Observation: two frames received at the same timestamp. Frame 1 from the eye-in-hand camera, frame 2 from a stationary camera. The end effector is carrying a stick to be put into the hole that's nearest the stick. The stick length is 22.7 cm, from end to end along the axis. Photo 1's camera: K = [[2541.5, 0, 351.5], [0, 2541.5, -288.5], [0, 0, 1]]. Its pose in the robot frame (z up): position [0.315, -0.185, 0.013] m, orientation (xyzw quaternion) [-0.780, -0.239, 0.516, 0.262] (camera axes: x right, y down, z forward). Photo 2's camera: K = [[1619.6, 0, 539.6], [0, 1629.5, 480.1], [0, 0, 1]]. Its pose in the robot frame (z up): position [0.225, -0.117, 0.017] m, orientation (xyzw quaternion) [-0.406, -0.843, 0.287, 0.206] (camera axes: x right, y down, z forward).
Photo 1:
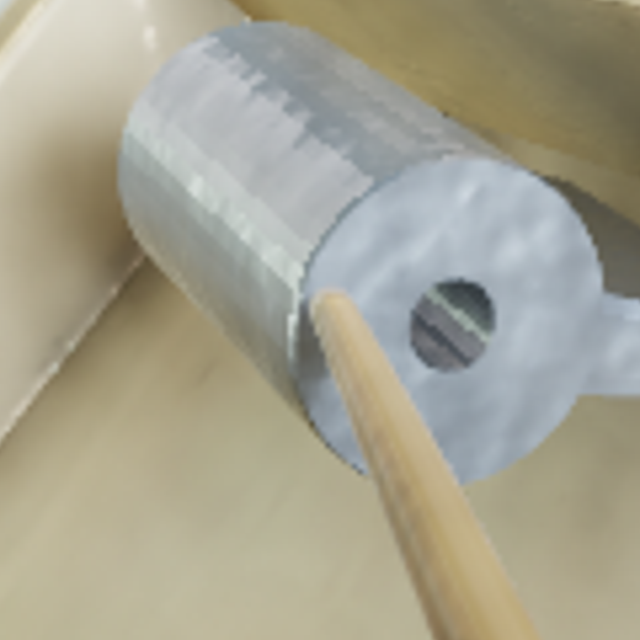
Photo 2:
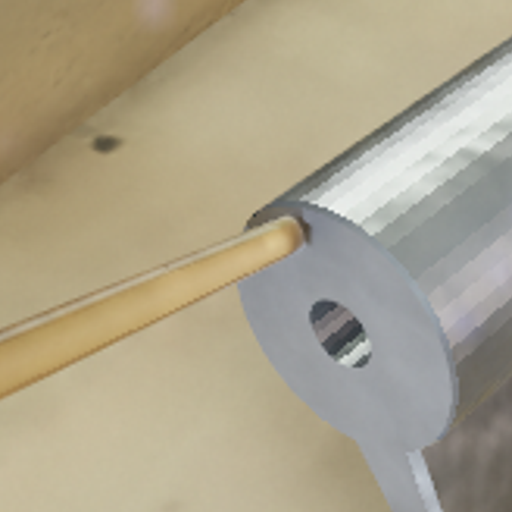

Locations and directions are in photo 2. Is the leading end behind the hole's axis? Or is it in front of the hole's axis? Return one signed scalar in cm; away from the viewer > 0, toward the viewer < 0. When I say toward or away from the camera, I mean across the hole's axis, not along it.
-0.50
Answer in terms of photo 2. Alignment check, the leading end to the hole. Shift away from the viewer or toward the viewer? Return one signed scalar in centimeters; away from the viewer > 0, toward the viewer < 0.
0.50
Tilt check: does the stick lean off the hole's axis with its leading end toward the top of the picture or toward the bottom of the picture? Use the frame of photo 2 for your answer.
down
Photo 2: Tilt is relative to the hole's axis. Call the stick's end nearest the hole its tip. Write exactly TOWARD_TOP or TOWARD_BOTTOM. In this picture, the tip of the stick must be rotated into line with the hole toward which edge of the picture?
TOWARD_TOP
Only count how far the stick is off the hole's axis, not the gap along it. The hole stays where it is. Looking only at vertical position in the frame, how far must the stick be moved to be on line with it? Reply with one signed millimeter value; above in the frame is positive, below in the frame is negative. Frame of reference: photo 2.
-9.3 mm
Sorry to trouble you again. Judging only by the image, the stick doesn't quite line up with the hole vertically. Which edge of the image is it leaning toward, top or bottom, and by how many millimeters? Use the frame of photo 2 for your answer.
Top, 9.3 mm
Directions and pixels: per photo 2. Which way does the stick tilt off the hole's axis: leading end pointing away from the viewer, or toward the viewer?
toward
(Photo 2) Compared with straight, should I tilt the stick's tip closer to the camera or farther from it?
Farther from the camera.
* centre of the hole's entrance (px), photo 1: [452, 325]
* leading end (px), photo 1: [330, 306]
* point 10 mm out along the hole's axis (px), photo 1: [507, 370]
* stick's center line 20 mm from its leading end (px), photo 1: [388, 430]
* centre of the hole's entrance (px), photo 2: [340, 334]
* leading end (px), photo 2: [293, 233]
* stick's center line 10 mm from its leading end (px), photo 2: [197, 276]
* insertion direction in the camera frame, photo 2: [0.59, -0.57, 0.58]
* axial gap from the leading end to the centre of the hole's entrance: 0.09 cm
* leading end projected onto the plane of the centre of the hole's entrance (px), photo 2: [300, 228]
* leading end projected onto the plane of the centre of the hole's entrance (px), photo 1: [326, 302]
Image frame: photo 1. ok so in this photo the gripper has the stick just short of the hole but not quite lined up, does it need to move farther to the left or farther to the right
farther to the right
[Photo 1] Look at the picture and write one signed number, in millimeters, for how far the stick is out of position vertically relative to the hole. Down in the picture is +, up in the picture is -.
-3.1 mm
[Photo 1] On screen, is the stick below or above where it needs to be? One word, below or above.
above
